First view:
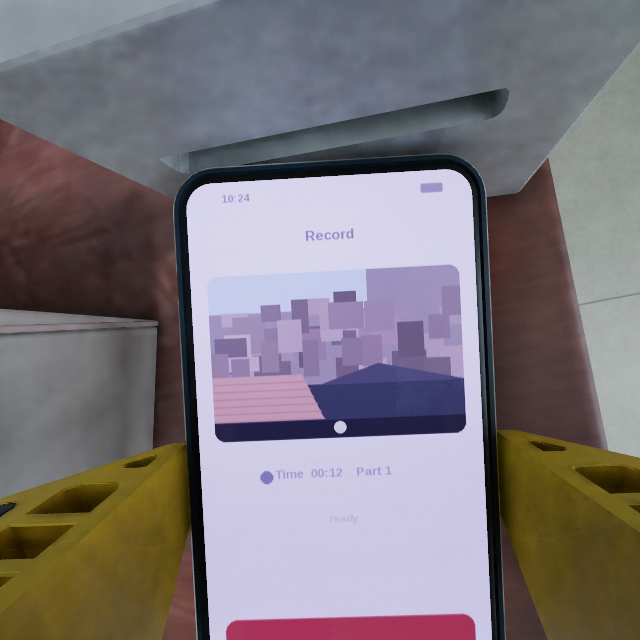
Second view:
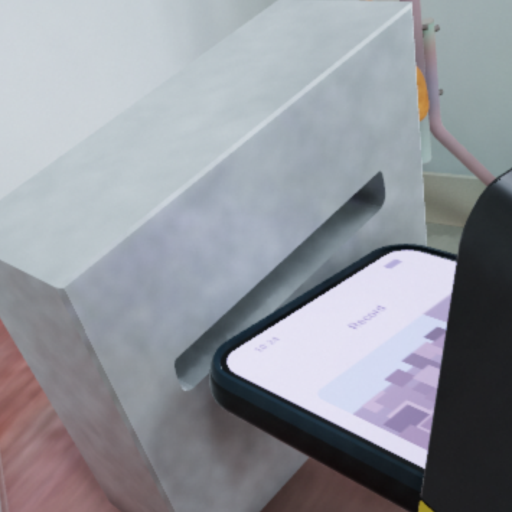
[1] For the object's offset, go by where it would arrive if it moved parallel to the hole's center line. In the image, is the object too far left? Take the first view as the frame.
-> No
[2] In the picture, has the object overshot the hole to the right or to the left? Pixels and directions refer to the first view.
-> It has overshot to the right.
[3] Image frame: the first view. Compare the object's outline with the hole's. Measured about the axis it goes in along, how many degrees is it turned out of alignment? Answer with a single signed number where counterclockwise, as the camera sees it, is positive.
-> -14 degrees
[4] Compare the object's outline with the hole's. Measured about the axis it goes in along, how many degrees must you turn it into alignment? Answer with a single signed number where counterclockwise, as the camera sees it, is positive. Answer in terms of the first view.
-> +14 degrees
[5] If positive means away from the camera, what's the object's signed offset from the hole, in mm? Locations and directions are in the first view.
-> +9.0 mm
